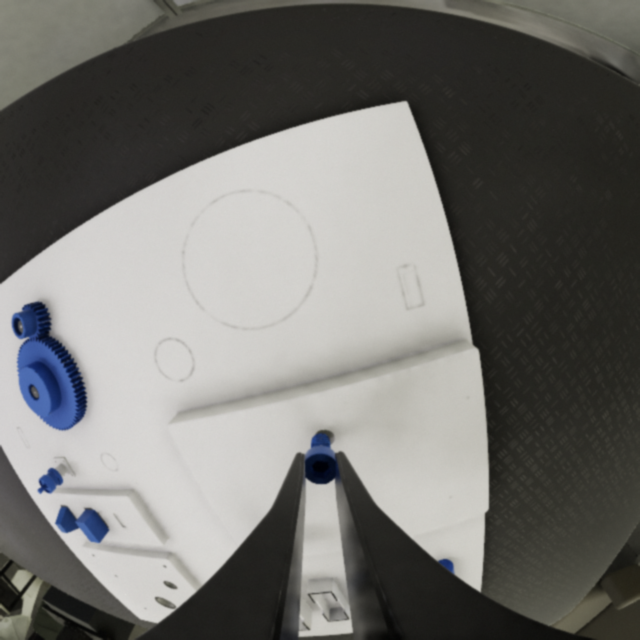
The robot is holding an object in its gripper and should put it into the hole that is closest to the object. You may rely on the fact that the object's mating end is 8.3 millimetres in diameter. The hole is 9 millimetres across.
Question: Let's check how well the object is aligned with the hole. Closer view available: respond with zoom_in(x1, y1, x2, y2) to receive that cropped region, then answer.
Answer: zoom_in(250, 410, 360, 520)
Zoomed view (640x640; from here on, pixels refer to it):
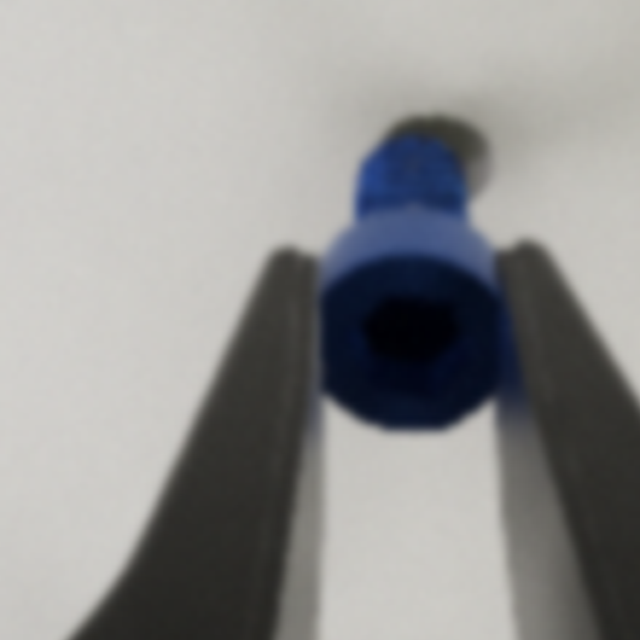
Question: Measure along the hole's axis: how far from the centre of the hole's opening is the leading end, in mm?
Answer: 4 mm
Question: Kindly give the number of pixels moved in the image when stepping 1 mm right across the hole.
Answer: 13.1
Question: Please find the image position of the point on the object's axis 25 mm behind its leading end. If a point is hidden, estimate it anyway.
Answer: [406, 326]
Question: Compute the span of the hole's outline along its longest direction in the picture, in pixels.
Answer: 117 px
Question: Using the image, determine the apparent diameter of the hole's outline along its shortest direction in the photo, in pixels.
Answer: 96 px
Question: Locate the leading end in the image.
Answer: [411, 182]
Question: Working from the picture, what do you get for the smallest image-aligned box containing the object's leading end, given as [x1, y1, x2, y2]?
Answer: [356, 132, 465, 231]
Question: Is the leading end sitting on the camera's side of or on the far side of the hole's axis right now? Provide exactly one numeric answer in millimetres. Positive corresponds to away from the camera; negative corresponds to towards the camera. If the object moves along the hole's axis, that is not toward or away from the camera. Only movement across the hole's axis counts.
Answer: -1
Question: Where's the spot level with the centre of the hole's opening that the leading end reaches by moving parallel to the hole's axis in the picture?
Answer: [413, 155]
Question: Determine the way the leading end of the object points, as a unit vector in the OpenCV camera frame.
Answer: [0.01, 0.00, 1.00]
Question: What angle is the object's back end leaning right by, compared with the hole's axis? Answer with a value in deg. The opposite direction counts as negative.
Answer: 1
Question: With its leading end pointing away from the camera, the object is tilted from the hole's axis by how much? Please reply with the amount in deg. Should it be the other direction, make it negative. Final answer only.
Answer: 12
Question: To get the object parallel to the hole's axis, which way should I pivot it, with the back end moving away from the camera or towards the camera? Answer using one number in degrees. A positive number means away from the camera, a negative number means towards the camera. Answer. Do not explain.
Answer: 12
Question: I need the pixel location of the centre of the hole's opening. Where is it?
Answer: [434, 164]
